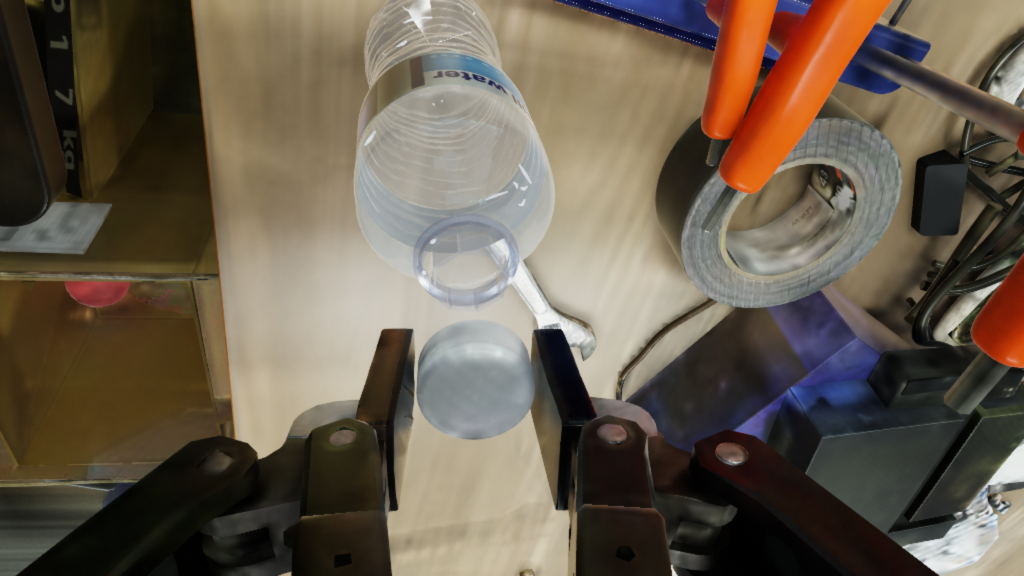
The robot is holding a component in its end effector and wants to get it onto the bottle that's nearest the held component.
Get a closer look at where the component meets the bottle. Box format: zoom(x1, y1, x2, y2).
zoom(300, 180, 590, 470)
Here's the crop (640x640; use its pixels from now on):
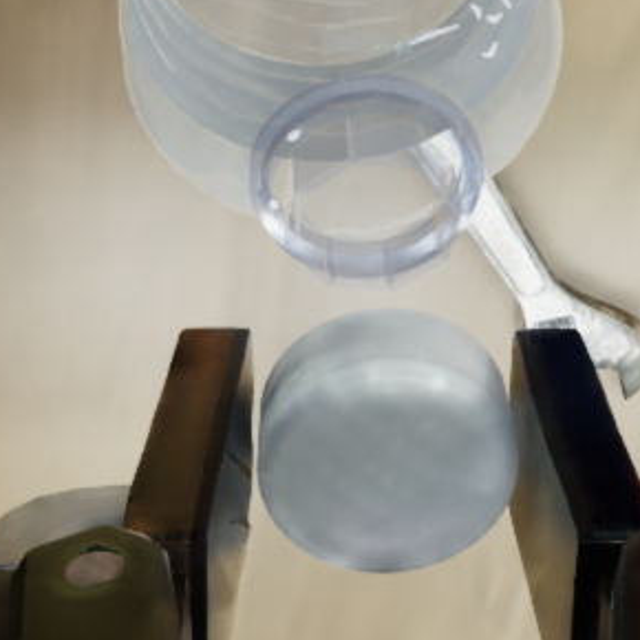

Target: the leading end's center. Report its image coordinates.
[384, 414]

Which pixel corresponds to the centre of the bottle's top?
[373, 226]

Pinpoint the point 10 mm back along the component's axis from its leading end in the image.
[387, 475]

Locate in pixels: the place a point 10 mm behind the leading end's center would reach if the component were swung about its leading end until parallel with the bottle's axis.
[393, 486]

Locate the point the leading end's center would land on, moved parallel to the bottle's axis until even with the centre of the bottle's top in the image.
[363, 242]

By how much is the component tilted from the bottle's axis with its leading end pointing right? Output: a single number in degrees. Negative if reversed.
3

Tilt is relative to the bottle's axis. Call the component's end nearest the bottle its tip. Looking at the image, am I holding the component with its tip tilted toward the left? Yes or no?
No

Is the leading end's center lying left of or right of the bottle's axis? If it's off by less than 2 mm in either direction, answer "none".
none

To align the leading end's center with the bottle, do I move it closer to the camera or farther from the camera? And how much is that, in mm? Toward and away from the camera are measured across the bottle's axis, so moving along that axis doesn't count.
2.2 mm closer

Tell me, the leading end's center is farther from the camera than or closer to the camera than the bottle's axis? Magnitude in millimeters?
2.2 mm farther

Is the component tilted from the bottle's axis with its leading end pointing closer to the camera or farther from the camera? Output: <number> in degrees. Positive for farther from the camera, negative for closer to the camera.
9

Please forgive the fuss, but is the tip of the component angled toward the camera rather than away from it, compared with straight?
No
